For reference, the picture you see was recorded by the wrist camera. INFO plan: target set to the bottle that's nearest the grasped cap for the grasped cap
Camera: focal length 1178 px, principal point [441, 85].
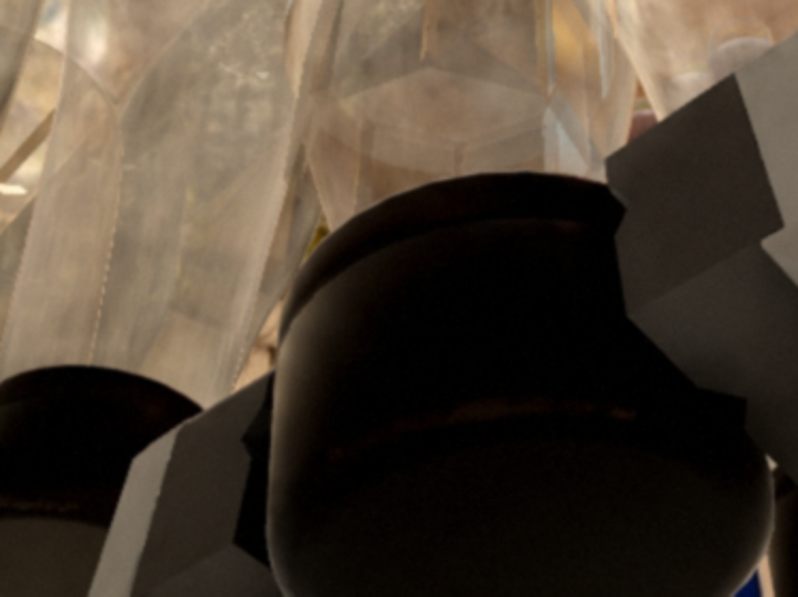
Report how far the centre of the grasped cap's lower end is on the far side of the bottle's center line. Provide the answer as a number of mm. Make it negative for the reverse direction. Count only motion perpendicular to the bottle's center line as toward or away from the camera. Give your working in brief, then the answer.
Leading end at [496, 327], bottle at [443, 173]
Gap along the axis ≈ 12.0 mm
Pushed straight on, it lands at [497, 196]
Its miss has a component of 21.7 px further from the camera
Scale that way ≈ 8.83 px/mm
Offset = 21.7 / 8.83 = 2.5 mm
=> 2.5
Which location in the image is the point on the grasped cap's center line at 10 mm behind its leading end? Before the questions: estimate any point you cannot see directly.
[511, 452]
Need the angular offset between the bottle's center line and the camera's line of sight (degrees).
48
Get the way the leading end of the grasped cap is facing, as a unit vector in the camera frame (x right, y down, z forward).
[-0.06, -0.62, 0.78]
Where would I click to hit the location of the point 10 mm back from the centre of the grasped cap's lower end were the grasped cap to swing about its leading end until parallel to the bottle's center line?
[496, 460]
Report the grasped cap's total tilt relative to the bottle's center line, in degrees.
7
